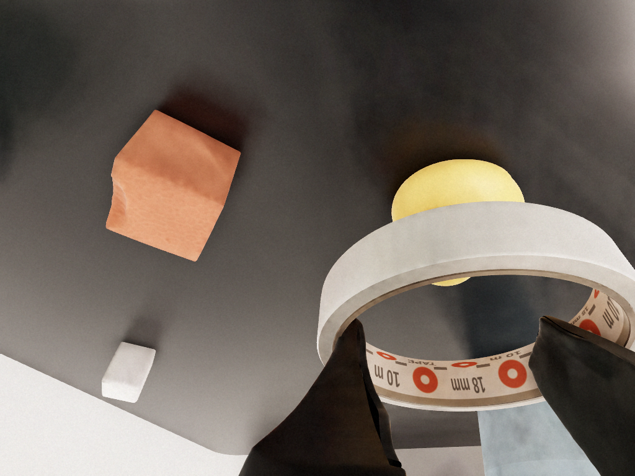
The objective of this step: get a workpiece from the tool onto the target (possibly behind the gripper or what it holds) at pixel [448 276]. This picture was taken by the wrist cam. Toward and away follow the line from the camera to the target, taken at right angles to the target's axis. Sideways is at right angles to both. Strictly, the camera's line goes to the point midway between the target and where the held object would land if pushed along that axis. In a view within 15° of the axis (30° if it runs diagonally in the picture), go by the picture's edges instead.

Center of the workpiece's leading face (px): (456, 305)
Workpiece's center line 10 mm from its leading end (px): (462, 332)
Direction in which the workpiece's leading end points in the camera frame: [0.08, -0.70, 0.71]
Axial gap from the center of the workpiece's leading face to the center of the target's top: 0.9 cm
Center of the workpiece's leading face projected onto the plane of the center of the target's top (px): (450, 282)
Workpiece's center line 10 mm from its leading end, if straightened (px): (463, 333)
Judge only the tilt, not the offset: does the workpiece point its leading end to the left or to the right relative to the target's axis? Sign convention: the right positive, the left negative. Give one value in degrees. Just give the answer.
0
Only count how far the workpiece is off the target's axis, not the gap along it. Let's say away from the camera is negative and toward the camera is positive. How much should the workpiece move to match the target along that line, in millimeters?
+4 mm
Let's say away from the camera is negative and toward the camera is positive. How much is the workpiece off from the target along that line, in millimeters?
-4 mm
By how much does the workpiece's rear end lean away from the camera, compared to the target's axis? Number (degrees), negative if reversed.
-1
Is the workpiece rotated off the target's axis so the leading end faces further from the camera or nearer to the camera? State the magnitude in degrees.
1° further
